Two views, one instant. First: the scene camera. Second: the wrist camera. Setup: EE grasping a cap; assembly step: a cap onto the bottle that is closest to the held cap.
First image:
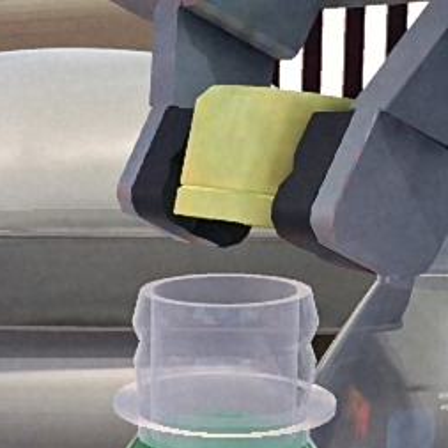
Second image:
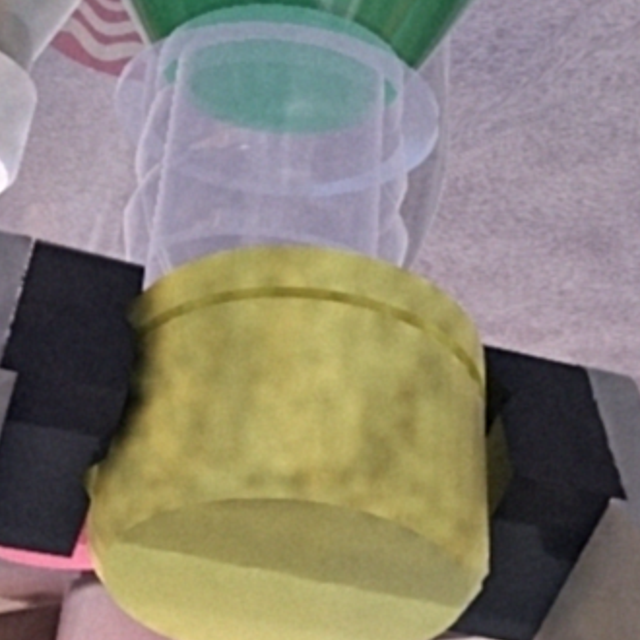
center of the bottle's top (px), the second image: (260, 283)
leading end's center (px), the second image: (301, 358)
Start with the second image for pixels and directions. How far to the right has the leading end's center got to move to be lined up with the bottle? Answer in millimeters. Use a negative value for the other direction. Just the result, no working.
-4.3
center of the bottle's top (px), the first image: (224, 289)
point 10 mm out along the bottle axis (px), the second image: (249, 390)
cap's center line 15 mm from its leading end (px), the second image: (288, 530)
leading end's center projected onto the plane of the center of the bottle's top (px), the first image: (277, 287)
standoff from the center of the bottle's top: 9.0 mm
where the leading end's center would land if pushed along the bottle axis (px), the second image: (309, 259)
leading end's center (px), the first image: (278, 228)
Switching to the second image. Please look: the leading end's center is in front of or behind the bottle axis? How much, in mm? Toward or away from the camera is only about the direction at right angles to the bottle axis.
in front, 6.5 mm
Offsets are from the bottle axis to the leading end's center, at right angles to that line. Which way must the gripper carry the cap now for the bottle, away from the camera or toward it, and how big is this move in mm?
Away from the camera, 6.5 mm.
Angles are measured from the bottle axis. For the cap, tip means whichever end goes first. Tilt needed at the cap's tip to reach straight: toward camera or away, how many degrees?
Toward, 14°
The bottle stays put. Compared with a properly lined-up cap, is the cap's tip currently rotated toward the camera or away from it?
The tip is rotated 14° away from the camera.
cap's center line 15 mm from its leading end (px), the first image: (297, 128)
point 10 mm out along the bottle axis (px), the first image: (225, 224)
